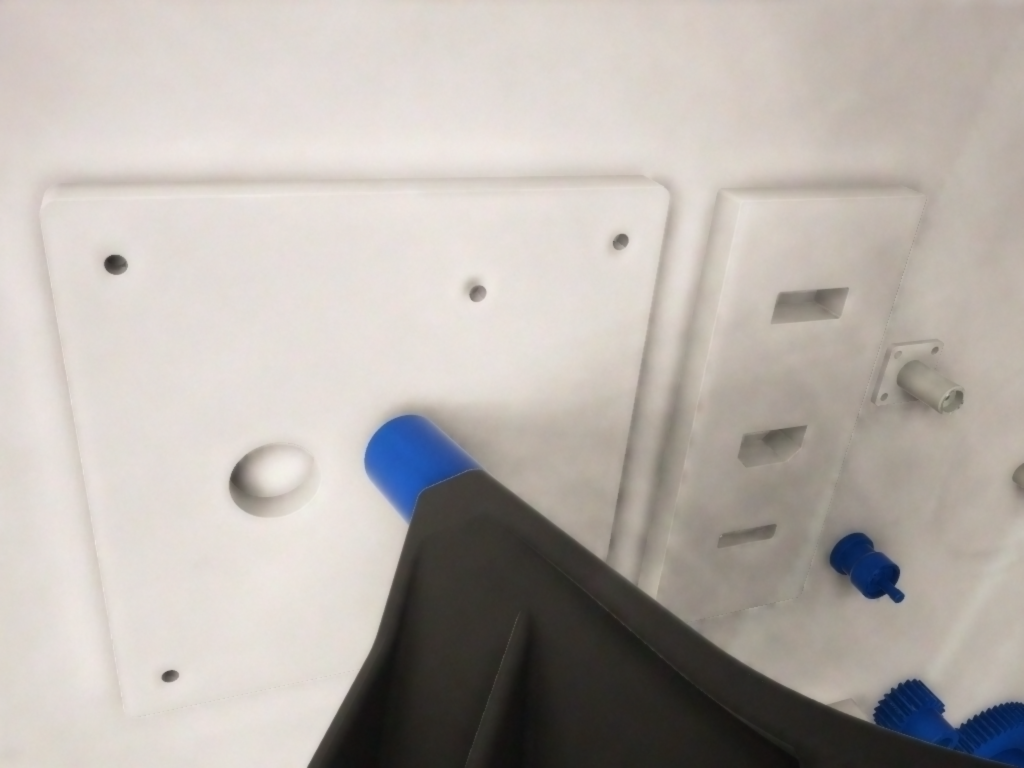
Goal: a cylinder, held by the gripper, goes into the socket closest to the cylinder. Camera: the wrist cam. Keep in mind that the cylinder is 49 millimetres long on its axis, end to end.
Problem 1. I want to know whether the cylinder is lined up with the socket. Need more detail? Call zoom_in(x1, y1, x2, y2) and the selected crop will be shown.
zoom_in(100, 190, 600, 690)
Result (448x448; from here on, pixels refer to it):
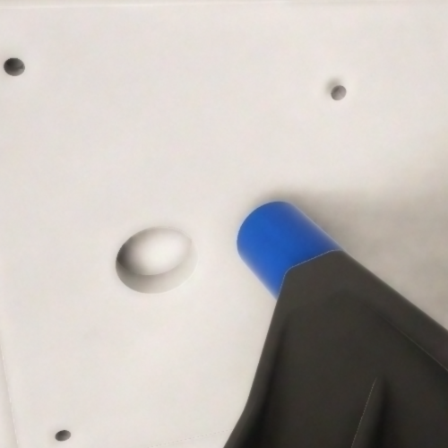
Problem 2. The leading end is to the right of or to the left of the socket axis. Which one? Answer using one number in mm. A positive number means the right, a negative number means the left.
23.9
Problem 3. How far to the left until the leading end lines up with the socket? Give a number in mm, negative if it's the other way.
23.9
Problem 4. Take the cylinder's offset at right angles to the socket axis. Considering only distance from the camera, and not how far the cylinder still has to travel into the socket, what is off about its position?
It is too close to the camera
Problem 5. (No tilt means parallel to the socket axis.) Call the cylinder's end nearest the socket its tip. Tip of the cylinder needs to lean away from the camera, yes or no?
No
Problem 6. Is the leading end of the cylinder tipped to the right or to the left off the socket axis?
Left
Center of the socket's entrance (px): (157,261)
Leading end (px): (272,235)
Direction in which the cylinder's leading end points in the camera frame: [-0.49, -0.33, 0.81]
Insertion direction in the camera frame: [-0.36, -0.47, 0.81]
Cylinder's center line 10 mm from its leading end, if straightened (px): (285,262)
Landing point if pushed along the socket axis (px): (260,212)
